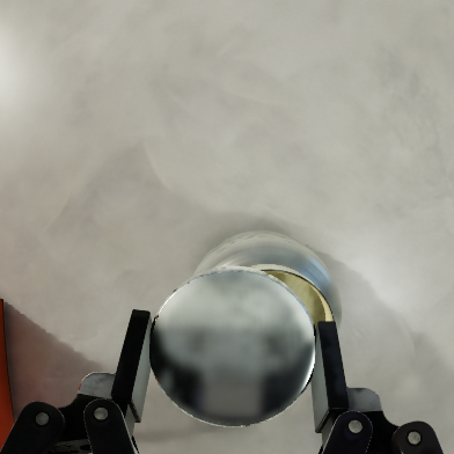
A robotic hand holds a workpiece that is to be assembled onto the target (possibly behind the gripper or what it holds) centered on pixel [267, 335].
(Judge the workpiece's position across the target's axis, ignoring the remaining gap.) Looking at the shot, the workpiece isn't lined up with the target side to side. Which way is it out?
Left

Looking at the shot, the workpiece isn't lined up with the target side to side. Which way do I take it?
Right

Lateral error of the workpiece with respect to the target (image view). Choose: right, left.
Left

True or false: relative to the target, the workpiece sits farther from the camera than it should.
False

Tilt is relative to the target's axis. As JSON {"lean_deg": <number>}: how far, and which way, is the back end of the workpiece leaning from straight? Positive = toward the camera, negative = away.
{"lean_deg": 6.8}

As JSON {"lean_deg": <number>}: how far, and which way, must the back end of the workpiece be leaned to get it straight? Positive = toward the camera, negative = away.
{"lean_deg": -6.8}
